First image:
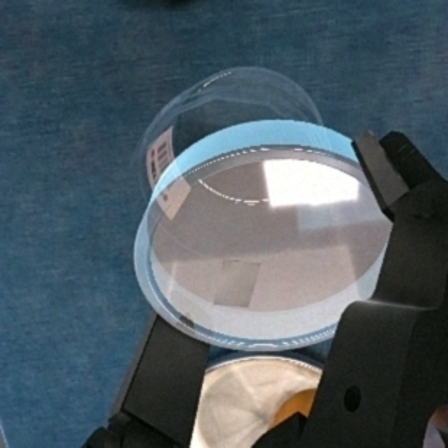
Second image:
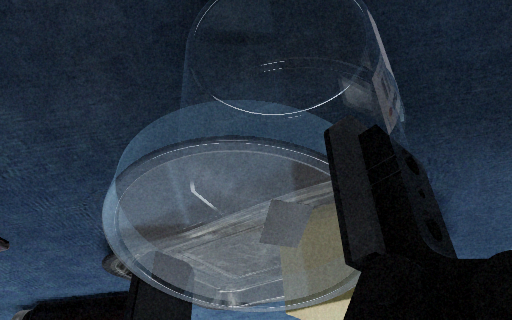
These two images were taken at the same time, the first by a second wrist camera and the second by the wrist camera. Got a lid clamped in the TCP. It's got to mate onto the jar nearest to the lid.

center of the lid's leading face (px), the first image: (274, 229)
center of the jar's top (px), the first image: (231, 193)
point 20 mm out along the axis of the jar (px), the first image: (221, 222)
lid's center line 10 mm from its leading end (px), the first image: (275, 252)
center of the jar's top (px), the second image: (294, 175)
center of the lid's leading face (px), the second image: (247, 207)
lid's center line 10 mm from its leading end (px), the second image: (244, 233)
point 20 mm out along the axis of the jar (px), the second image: (300, 226)
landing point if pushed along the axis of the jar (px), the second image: (245, 169)
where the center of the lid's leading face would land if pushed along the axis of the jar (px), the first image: (275, 207)
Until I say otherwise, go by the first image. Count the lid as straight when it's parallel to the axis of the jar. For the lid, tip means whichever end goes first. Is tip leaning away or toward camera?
toward
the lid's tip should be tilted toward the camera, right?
no
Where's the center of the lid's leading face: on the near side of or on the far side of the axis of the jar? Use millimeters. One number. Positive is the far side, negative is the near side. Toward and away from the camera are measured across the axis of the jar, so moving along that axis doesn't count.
2.2
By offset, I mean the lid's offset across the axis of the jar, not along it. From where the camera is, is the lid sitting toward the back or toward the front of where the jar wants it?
back
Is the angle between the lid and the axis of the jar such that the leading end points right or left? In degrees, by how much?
7° left
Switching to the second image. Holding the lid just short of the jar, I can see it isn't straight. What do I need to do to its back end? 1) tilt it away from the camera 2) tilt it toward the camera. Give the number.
1
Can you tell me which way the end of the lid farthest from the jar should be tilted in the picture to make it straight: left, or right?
Right
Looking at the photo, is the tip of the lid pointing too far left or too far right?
It's pointing too far right.
